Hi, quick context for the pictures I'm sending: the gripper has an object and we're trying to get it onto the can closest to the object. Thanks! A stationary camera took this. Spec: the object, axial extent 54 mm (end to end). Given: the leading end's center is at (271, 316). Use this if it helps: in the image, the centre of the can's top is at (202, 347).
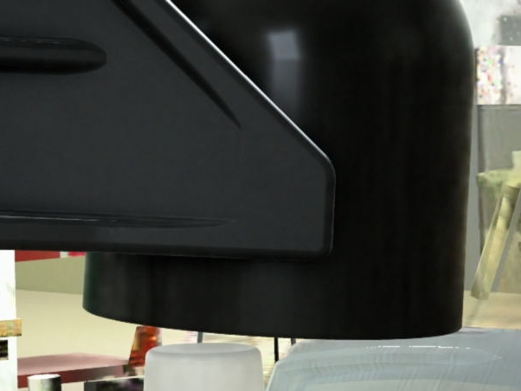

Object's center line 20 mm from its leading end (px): (279, 171)
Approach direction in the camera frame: [0.02, 1.00, 0.05]
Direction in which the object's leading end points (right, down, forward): [-0.05, 1.00, 0.07]
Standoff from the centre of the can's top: 4 mm
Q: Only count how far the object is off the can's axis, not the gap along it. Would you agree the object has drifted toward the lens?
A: Yes
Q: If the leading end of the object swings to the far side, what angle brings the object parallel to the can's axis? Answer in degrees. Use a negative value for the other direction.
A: -1
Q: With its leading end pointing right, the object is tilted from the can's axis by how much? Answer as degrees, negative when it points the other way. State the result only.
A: -4
